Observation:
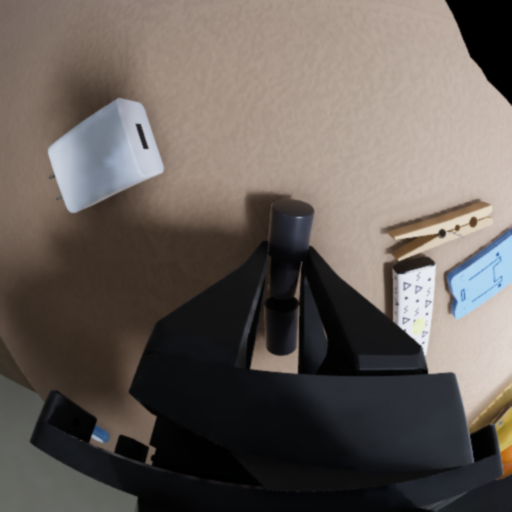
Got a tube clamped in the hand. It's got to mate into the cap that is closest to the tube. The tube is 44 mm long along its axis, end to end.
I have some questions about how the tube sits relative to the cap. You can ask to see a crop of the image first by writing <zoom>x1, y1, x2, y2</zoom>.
<zoom>200, 150, 370, 320</zoom>
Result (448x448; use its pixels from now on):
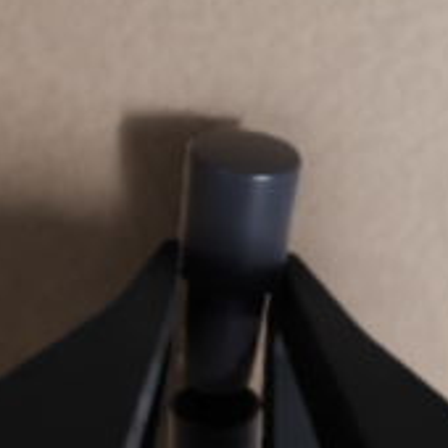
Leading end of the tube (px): [216, 369]

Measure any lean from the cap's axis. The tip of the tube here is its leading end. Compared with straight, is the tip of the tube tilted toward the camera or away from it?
The tip is tilted 10° away from the camera.

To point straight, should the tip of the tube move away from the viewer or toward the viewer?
toward
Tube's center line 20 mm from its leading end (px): [229, 279]
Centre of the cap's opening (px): [215, 402]
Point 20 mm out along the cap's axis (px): [214, 307]
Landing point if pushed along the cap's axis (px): [216, 402]
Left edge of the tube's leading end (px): [179, 366]

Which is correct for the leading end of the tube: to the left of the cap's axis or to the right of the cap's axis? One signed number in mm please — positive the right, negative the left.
0
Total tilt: 12°
